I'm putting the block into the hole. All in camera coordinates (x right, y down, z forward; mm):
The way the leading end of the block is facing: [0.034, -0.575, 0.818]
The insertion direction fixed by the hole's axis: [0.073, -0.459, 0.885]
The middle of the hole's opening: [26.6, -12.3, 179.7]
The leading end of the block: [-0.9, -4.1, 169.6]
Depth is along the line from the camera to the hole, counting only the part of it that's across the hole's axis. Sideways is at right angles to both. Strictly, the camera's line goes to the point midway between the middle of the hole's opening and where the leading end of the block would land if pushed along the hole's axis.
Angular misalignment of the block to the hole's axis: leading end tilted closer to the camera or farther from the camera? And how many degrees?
Closer, 7.7°
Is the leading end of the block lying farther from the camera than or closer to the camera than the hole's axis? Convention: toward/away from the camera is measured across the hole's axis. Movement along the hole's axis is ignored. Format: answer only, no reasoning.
Farther
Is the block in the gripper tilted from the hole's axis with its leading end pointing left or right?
Left
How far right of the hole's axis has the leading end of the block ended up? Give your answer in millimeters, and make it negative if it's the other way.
-27
